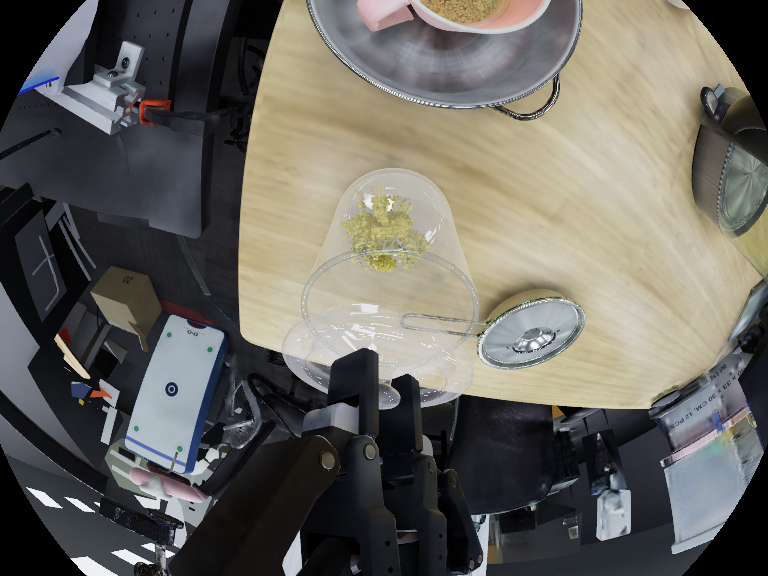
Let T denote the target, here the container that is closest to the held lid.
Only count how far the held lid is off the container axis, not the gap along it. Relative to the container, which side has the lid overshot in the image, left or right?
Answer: Left
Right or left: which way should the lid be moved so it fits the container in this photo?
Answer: right
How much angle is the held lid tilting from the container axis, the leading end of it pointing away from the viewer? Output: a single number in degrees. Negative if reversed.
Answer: -6
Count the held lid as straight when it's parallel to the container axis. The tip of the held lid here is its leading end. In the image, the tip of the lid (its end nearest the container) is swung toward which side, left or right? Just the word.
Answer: right
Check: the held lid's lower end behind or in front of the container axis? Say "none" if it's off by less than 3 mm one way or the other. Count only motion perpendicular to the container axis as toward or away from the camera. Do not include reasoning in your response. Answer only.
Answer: behind
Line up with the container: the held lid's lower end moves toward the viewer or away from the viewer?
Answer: toward
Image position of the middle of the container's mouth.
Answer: (389, 321)
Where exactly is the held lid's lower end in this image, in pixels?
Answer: (380, 346)
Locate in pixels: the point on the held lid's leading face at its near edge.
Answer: (381, 302)
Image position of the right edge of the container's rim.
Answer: (471, 325)
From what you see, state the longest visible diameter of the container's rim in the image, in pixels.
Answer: 168
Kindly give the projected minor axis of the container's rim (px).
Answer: 110
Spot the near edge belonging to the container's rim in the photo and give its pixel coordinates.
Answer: (394, 253)
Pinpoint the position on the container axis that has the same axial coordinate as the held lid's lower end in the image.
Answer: (388, 334)
